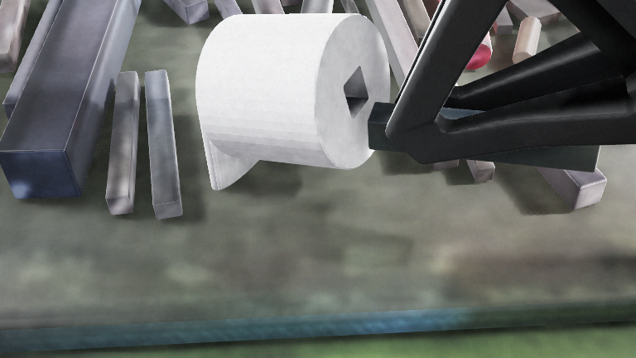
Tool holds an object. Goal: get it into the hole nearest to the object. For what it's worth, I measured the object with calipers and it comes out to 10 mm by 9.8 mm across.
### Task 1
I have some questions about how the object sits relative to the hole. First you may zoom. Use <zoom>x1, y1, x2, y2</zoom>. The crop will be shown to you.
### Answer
<zoom>260, 40, 470, 250</zoom>
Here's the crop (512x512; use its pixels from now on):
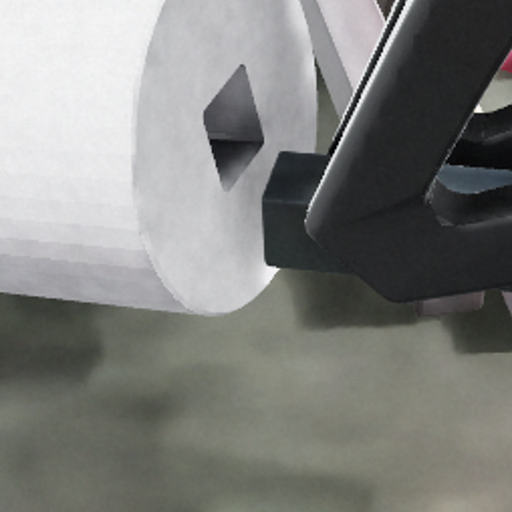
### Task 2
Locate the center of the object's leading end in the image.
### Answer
(270, 208)
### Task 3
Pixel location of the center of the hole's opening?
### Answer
(234, 128)
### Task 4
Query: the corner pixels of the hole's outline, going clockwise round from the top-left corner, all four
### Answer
(243, 60), (265, 142), (224, 197), (200, 113)
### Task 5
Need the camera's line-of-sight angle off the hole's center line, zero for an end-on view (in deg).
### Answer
61
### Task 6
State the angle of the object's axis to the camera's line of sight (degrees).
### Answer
79
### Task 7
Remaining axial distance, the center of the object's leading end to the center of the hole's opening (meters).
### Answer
0.0057 m
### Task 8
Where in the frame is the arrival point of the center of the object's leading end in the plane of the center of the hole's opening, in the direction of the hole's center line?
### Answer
(226, 204)
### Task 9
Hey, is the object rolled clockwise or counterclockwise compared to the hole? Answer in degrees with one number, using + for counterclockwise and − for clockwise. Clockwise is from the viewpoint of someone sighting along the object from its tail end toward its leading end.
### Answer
-1
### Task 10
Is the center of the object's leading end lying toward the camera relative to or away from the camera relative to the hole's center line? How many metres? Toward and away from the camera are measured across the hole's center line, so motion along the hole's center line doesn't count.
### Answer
0.0006 m toward
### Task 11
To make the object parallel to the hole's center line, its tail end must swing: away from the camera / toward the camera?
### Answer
Toward
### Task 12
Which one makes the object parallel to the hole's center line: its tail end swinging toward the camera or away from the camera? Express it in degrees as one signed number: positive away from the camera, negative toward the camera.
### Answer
-16
